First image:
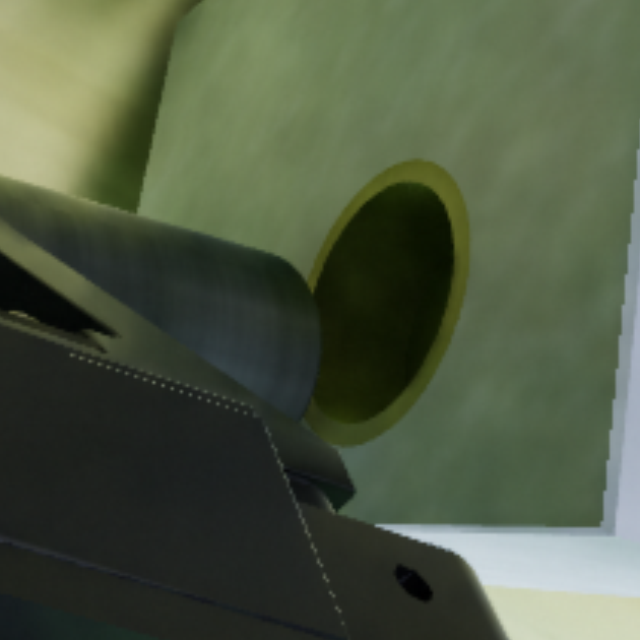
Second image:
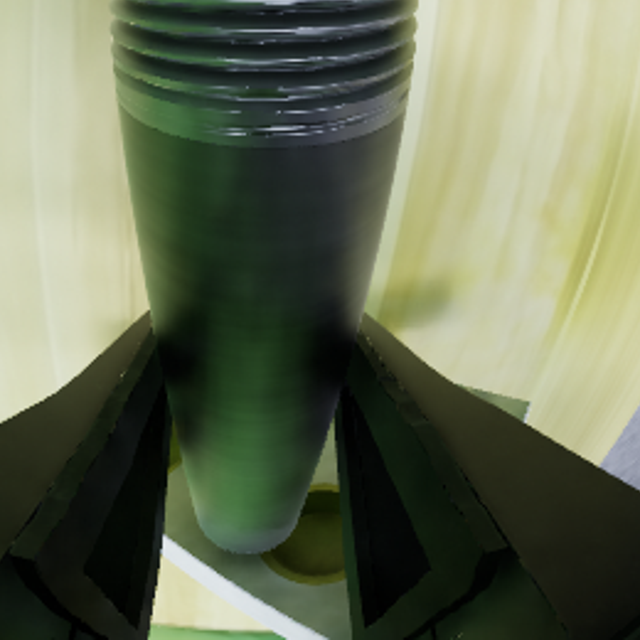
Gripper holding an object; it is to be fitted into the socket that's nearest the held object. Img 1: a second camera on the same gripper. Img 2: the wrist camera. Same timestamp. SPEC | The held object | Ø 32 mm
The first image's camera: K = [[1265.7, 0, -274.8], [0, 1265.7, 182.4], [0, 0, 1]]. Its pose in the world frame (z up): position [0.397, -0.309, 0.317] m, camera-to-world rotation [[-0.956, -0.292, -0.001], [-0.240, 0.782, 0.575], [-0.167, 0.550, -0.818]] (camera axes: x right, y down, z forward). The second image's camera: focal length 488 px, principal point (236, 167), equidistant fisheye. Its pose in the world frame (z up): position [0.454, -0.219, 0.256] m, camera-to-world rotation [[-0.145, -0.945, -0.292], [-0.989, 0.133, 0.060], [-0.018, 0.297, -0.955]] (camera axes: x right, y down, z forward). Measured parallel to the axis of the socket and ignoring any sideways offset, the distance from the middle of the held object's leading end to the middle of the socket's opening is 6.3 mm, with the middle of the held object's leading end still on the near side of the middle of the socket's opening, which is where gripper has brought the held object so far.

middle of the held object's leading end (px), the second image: (247, 507)
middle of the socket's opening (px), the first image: (372, 301)
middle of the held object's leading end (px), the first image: (239, 358)
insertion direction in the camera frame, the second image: [0.14, 0.95, 0.29]
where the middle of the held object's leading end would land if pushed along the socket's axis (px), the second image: (250, 517)
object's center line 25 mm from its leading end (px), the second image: (249, 480)
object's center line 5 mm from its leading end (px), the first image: (211, 351)

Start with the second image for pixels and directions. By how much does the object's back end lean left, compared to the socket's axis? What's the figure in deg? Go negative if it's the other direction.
-7
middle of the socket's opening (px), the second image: (319, 531)

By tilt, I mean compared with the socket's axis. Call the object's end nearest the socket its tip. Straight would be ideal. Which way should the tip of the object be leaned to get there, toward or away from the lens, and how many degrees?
Toward the lens, 16°

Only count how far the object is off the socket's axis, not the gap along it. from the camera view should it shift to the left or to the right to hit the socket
to the right

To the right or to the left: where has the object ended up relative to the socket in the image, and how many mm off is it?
To the left, 20.2 mm
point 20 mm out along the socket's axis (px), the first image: (226, 256)

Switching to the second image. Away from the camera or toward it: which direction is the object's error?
Away from the camera.

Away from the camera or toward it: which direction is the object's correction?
Toward the camera.
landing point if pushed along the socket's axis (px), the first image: (281, 371)
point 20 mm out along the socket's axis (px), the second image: (316, 498)

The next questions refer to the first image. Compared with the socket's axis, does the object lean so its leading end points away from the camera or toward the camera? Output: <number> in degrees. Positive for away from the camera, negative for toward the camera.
17
